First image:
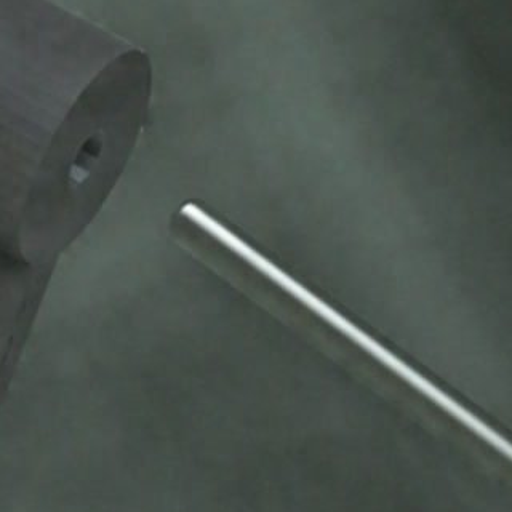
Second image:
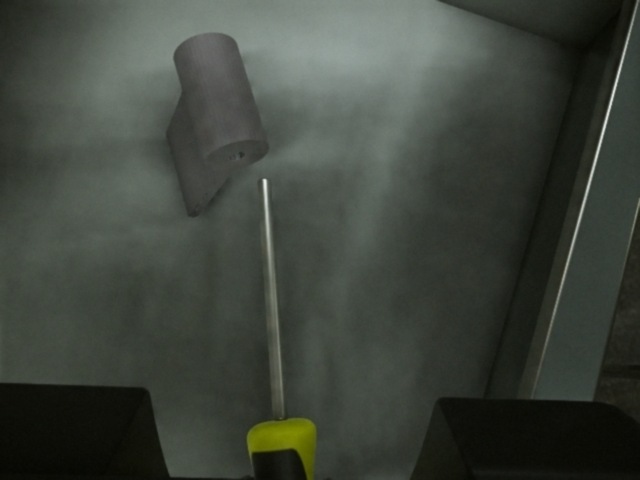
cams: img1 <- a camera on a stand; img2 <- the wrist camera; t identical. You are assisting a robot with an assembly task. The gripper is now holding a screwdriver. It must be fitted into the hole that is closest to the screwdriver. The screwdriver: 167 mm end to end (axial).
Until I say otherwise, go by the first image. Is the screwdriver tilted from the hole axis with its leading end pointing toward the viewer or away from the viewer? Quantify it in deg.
10.2 degrees away
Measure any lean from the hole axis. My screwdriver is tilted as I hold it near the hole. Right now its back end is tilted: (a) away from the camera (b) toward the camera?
b
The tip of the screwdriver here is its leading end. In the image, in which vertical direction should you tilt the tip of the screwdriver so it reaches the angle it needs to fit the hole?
Down
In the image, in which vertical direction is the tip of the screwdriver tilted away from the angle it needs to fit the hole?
Up
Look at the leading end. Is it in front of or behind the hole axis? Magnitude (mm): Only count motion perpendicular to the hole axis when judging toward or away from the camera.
10.8 mm behind
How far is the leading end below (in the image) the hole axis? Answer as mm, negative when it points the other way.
0.5
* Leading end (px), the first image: (180, 215)
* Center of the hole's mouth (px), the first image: (86, 158)
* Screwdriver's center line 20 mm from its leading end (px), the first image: (337, 331)
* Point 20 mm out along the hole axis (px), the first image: (272, 259)
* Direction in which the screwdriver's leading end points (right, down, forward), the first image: [-0.74, -0.56, 0.37]
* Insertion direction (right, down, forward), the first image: [-0.85, -0.48, 0.21]
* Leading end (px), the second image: (264, 179)
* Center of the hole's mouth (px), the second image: (237, 156)
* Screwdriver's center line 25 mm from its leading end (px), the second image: (269, 249)
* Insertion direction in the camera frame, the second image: [-0.30, -0.93, 0.21]
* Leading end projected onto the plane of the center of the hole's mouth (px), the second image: (258, 160)
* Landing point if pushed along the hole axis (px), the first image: (116, 180)
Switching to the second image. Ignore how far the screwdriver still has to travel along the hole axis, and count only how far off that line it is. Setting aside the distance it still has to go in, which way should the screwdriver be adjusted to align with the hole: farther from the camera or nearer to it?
Nearer
